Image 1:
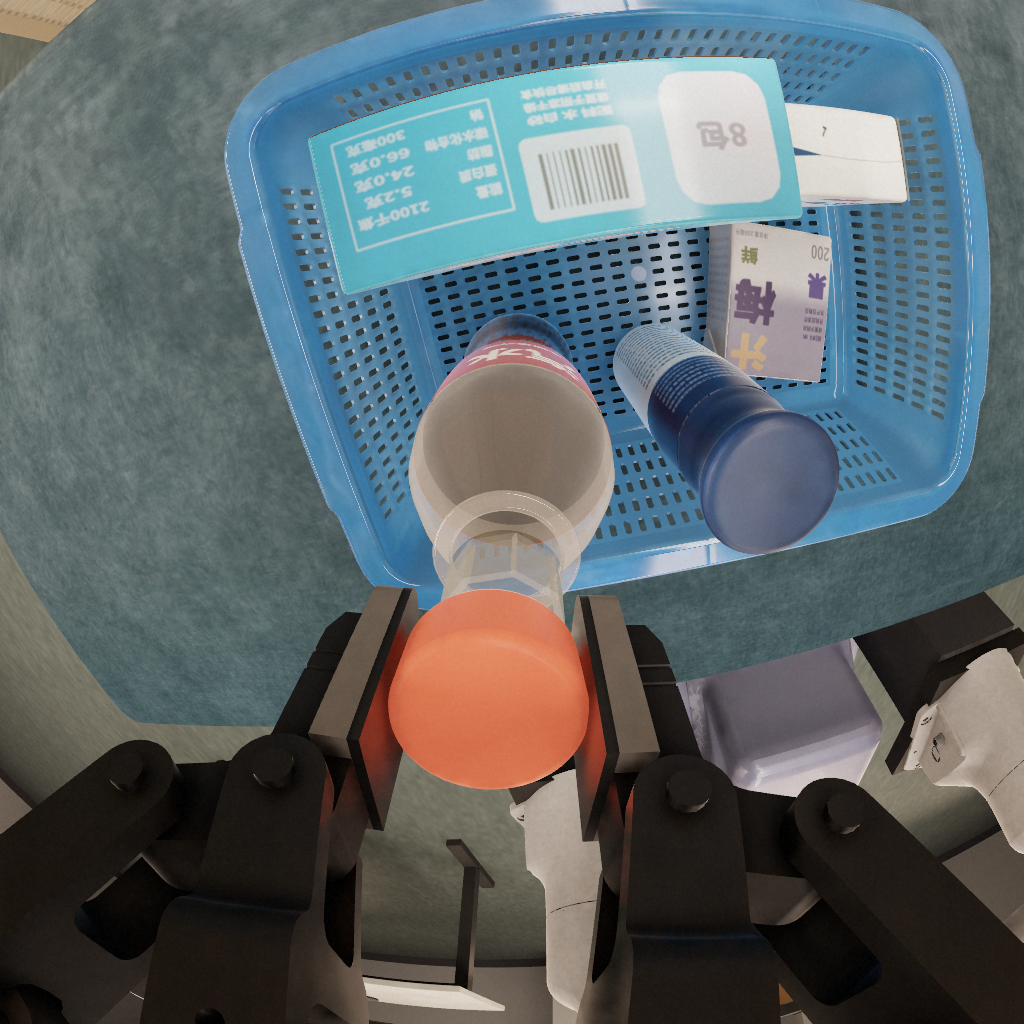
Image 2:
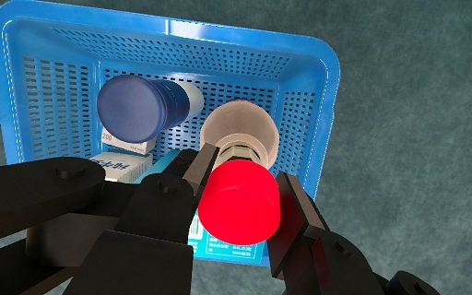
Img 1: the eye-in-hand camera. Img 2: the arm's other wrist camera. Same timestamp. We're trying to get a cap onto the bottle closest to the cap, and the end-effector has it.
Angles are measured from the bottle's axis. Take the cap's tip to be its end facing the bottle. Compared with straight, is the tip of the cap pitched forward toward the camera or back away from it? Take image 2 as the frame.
The tip is pitched forward toward the camera.
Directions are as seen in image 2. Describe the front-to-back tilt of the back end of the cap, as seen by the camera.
Leaning away from the camera
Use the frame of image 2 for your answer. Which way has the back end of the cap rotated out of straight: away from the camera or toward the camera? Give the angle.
Away from the camera, 12.8°
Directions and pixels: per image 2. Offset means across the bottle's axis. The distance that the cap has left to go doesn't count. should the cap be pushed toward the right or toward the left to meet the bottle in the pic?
toward the left
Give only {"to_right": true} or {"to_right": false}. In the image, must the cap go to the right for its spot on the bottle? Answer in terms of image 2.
{"to_right": false}
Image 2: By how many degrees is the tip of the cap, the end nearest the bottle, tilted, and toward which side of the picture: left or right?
6.5° to the right
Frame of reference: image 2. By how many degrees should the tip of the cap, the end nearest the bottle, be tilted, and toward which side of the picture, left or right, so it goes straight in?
6.5° to the left
